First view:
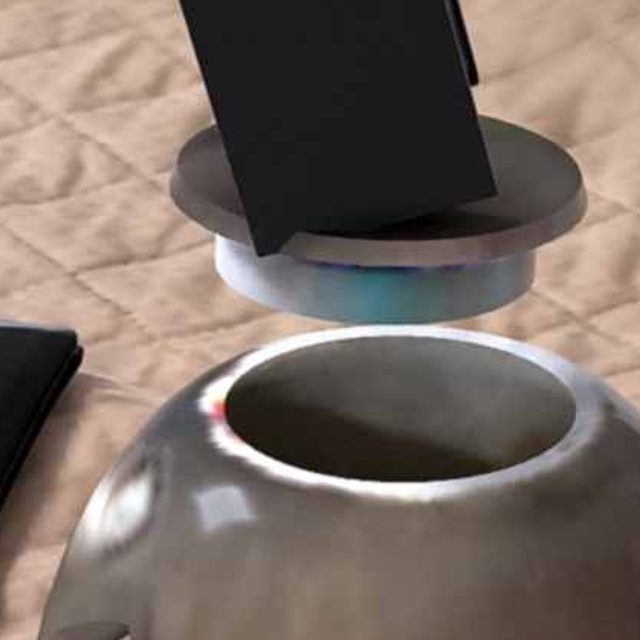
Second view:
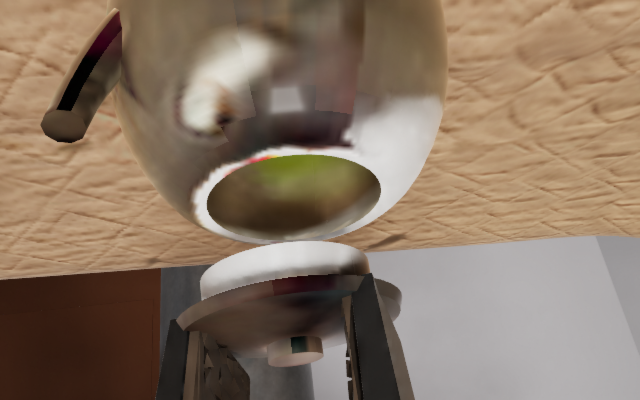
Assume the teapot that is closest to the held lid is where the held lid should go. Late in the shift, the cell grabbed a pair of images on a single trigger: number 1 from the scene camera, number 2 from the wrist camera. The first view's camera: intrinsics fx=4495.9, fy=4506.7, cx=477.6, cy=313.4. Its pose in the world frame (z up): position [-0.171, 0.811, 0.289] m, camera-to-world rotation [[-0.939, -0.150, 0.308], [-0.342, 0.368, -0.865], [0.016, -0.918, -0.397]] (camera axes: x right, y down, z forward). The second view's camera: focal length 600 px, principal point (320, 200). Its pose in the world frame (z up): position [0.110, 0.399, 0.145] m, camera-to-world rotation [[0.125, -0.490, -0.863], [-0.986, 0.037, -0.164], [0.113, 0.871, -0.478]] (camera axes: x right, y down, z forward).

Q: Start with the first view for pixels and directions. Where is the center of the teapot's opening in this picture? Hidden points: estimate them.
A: (400, 406)
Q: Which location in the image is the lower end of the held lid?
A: (375, 264)
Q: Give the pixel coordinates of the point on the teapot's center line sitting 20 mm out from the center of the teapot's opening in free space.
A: (401, 241)
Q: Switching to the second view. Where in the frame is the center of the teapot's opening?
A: (294, 202)
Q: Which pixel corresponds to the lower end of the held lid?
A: (285, 276)
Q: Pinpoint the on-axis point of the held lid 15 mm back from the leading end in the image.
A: (294, 347)
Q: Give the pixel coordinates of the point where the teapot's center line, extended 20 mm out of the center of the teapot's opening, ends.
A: (303, 285)
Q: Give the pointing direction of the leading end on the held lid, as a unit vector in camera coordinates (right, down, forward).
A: [-0.15, -0.88, 0.45]
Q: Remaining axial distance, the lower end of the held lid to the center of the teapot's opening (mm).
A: 18 mm
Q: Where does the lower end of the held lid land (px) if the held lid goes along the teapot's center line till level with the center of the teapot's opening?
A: (278, 199)
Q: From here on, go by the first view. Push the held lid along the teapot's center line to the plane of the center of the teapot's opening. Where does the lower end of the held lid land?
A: (374, 417)
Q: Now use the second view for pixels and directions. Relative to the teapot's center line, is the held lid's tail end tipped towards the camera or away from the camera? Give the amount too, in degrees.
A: Away, 1.5 degrees
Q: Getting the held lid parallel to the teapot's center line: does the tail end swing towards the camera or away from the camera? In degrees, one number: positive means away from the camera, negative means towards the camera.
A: -1.5
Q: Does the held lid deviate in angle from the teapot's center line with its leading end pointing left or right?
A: Left
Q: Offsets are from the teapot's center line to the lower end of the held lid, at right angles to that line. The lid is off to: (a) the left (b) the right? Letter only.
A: a
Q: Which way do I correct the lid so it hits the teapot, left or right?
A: right
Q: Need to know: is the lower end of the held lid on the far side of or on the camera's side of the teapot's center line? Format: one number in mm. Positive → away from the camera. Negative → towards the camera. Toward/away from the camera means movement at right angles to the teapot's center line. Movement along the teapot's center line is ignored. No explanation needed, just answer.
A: -2
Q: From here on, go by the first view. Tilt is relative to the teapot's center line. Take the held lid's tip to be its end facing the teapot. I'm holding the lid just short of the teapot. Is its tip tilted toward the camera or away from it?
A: Toward the camera.
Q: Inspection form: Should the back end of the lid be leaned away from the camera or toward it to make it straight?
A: The back end should be leaned 1.5° toward the camera.
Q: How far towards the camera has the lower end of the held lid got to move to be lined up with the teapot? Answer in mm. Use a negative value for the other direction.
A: -3
